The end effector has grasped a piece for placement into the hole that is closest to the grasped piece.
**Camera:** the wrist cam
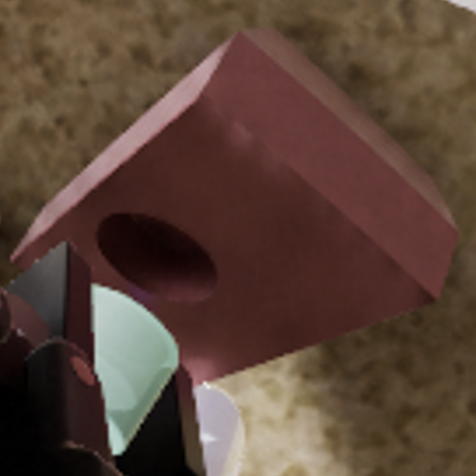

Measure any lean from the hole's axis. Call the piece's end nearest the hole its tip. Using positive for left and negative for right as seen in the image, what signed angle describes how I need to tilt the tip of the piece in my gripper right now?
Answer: 5°
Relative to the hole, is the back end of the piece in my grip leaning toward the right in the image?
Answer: No
